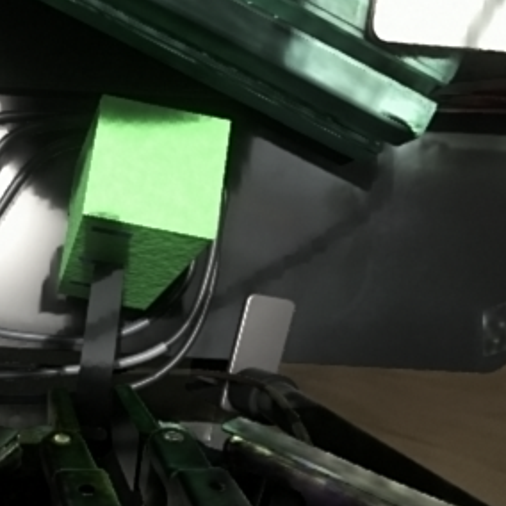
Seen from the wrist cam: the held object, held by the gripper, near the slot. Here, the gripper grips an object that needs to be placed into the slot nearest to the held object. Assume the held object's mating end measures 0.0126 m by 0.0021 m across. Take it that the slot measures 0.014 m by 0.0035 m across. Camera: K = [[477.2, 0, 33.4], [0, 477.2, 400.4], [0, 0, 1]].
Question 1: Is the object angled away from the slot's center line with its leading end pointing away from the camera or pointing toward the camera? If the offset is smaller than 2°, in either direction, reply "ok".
away
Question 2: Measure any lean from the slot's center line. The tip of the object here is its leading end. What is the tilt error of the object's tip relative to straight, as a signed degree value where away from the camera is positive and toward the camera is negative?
+8°
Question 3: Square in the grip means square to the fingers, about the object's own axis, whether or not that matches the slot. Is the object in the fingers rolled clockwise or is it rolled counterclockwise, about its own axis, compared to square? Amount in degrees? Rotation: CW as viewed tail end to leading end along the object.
counterclockwise, 7°
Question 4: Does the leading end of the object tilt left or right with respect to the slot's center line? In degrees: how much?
left, 1°
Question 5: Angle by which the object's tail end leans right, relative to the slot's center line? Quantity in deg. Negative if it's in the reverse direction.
+1
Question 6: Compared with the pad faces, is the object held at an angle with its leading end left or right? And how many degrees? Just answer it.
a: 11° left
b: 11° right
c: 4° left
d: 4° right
b
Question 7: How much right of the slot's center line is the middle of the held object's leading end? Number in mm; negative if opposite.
+5
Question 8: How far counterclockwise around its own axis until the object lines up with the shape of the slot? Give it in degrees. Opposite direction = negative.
-9
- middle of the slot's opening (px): x=97, y=262
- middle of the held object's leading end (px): x=110, y=262
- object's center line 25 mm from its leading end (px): x=102, y=317
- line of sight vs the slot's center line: 66°
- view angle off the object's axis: 58°
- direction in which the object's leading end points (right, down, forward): [0.16, -0.95, 0.26]
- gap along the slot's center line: 0 mm
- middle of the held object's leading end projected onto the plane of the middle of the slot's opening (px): x=110, y=261
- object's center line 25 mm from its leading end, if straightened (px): x=101, y=320
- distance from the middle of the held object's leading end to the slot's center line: 6 mm
